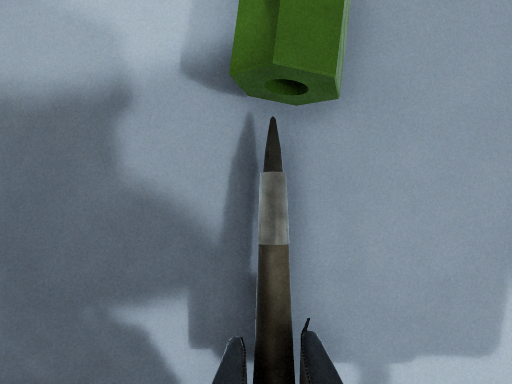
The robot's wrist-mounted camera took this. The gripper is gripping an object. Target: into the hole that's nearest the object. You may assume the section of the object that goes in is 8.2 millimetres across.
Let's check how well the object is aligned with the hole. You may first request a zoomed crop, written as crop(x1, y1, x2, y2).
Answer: crop(210, 40, 370, 200)
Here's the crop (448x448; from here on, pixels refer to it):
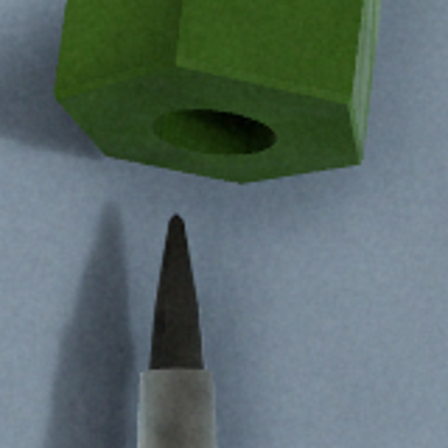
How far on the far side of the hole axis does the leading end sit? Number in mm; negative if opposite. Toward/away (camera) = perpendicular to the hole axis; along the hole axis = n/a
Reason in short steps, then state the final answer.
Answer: Leading end at (176,211), hole at (213,133)
Gap along the axis ≈ 1.4 mm
Pushed straight in, it lands at (177,198)
Its miss has a component of 67.6 px away from the camera
Scale that way ≈ 3.33 px/mm
Offset = 67.6 / 3.33 = 20.3 mm
=> 20.3
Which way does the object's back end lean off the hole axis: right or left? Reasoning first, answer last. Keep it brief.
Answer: Leading end at (176,211)
20 mm back along its center line: (176,404)
If it were straight, that would be at (151,403)
The difference has a component of 25.3 px right
At about 9.82 px/mm, that's 25.3 / 9.82 = 2.6 mm
Its back end leans asin(2.6 / 20) = 7° that way, so its leading end points left
=> right
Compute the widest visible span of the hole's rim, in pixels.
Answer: 125 px
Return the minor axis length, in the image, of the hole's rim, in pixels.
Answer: 43 px
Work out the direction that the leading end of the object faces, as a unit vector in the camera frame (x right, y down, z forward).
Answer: [0.00, -1.00, 0.08]
